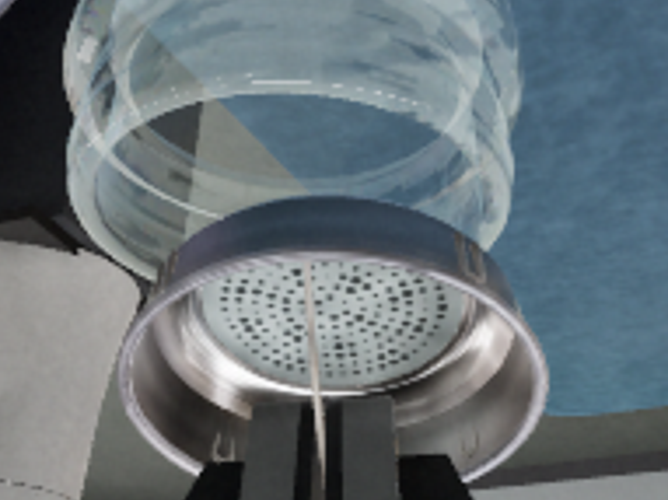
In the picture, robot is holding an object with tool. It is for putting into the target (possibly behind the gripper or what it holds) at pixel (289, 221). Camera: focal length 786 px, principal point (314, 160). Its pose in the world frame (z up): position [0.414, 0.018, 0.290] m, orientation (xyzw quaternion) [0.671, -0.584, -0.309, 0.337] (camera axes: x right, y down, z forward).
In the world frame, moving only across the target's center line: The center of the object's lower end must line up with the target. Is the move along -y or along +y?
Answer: +y

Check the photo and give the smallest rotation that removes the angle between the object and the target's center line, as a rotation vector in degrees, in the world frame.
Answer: [3, -15, 0]

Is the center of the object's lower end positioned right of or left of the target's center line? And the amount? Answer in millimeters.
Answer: 6.1 mm right

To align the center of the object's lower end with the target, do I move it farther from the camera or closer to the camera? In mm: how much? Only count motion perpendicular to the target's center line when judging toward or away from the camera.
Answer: 6.8 mm closer

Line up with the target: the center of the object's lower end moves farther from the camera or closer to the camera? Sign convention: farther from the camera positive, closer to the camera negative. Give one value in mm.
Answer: -6.8

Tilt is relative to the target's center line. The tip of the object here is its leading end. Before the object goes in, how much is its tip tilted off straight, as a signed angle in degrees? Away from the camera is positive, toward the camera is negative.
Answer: +15°

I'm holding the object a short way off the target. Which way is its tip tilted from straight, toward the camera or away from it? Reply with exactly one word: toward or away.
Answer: away

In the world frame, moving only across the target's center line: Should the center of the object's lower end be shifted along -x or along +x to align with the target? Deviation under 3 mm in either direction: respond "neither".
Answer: +x

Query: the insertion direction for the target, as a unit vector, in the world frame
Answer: [0.00, 0.00, -1.00]

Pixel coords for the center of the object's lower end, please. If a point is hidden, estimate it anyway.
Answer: (332, 305)

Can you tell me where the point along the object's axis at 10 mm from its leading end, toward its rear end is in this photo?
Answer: (331, 367)

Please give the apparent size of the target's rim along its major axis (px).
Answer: 393

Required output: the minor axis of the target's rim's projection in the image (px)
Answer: 207

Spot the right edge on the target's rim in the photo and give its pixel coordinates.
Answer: (483, 226)

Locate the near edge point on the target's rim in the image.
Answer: (287, 95)

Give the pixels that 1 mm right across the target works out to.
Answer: 7.4

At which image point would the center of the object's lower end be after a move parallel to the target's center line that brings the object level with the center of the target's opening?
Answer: (333, 247)

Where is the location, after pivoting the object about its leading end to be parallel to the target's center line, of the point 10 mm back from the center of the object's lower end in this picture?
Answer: (332, 377)

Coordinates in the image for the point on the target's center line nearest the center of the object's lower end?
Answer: (287, 281)
